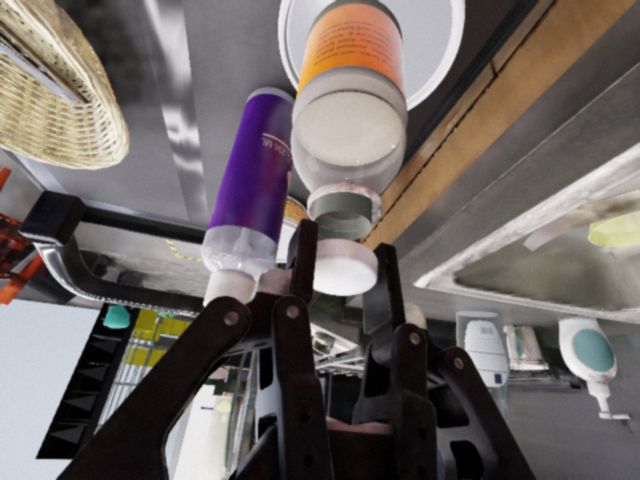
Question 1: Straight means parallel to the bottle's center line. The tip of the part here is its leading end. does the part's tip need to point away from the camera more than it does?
no
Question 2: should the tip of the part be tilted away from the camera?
no
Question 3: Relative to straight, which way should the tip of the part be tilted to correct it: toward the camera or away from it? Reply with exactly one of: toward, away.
toward
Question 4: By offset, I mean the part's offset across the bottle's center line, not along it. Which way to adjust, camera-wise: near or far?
Near.
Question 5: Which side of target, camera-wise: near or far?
Far.
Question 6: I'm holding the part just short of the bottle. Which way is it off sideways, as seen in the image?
Left.
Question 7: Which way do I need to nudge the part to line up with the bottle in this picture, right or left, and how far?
Right, 1.2 mm
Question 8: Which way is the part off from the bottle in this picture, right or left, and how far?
Left, 1.2 mm
